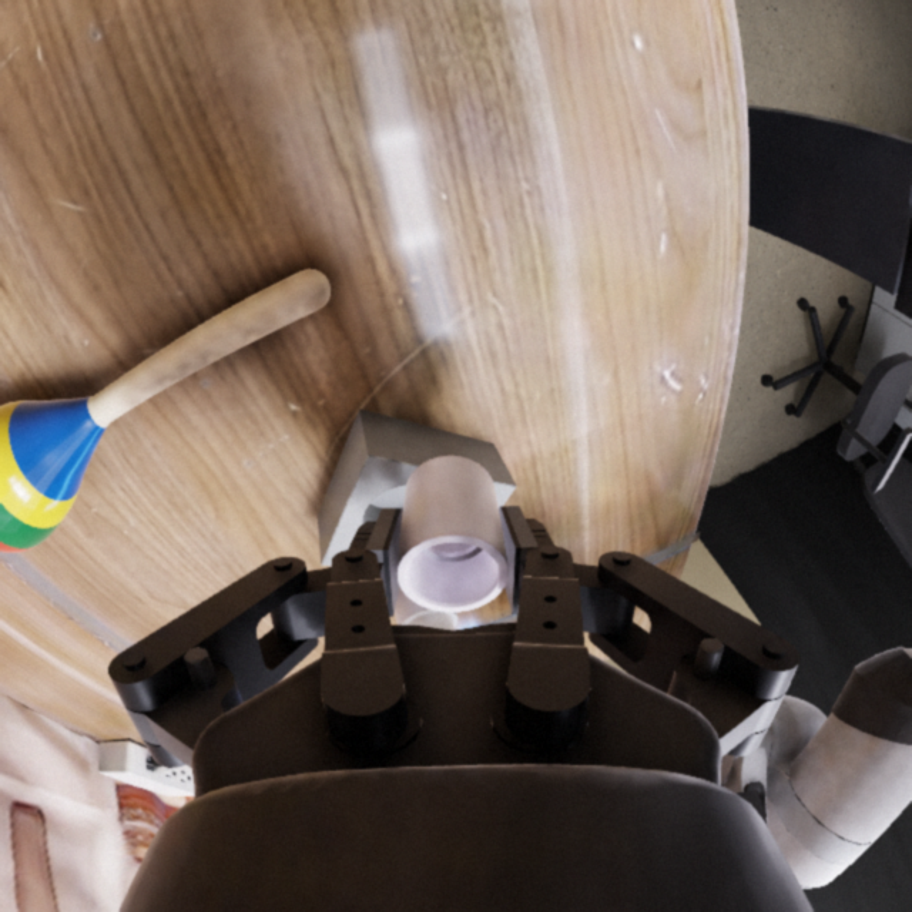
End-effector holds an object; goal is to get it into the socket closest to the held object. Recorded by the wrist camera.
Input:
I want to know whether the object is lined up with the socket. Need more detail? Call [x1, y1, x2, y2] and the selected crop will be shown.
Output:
[320, 260, 690, 630]
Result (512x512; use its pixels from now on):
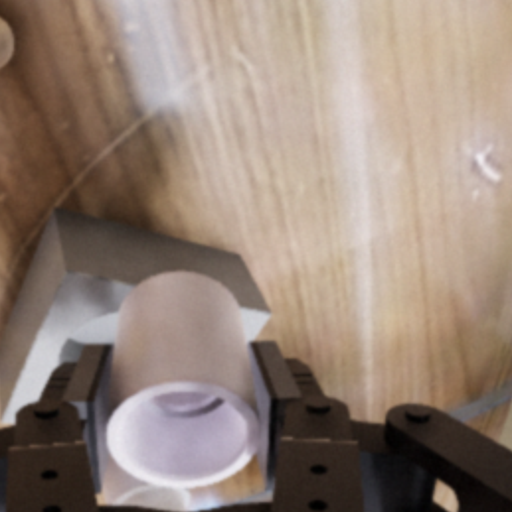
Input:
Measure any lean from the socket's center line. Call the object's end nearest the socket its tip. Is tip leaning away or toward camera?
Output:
away
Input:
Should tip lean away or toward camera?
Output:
toward
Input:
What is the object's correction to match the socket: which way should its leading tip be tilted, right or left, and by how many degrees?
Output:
Left, 11.7 degrees
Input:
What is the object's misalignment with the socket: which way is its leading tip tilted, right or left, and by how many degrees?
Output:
Right, 11.7 degrees
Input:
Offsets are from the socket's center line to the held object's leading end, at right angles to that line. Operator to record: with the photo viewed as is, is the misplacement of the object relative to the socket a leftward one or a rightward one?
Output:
Rightward
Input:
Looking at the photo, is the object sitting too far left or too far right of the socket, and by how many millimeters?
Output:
Too far right, 19.4 mm
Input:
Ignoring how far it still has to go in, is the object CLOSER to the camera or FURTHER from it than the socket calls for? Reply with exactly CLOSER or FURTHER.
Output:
CLOSER
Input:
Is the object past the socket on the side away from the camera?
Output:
No
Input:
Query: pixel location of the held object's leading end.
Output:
(179, 323)
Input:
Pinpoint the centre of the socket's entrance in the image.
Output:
(120, 358)
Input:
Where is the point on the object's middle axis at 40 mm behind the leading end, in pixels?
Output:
(183, 427)
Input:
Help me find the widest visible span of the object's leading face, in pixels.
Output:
124 px
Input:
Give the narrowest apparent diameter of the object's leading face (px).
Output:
100 px
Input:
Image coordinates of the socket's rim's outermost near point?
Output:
(104, 315)
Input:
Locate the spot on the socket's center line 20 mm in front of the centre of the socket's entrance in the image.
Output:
(133, 406)
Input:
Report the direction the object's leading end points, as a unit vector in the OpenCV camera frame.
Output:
[-0.03, -0.51, 0.86]
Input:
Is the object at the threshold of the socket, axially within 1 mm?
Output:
no
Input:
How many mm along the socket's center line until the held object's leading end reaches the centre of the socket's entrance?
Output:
15.6 mm
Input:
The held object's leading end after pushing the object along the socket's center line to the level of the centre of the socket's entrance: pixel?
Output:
(165, 287)
